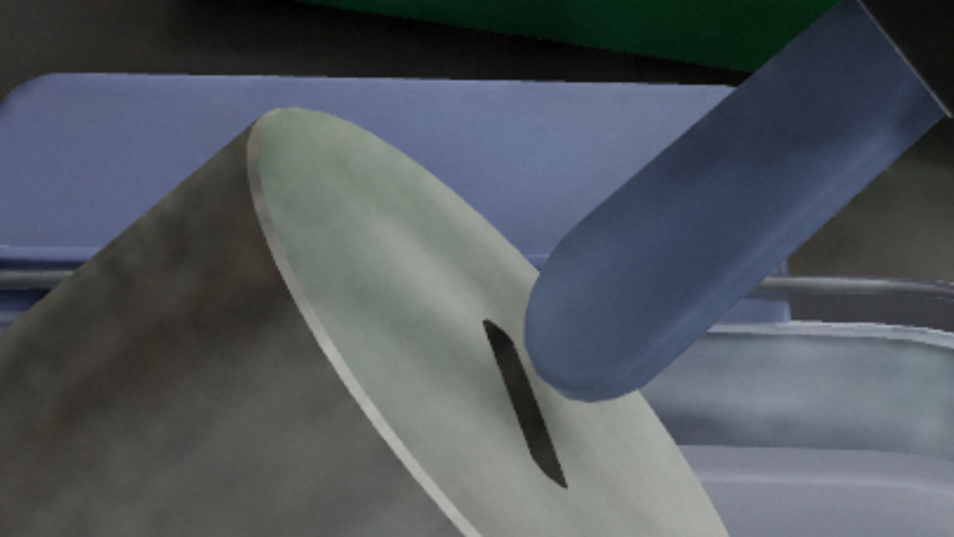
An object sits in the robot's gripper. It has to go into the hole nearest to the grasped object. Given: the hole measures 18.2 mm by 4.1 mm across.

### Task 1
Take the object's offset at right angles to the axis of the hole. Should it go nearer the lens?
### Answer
No

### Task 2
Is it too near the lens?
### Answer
Yes
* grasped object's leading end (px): (536, 368)
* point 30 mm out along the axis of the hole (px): (835, 149)
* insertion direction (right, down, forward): [-0.78, 0.62, 0.13]
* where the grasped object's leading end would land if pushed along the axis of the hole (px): (509, 389)

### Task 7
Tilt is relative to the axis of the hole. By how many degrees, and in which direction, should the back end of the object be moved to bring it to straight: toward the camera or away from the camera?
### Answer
3.1°, toward the camera

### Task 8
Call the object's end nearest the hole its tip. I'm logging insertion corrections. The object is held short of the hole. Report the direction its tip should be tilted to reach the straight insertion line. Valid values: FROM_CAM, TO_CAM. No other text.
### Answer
FROM_CAM
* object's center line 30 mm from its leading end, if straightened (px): (850, 114)
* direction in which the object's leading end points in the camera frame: [-0.76, 0.64, 0.08]
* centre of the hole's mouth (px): (523, 400)
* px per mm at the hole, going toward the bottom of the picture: 13.5
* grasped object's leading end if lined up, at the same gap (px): (550, 378)

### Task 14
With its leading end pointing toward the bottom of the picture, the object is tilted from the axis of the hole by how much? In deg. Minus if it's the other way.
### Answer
1.2
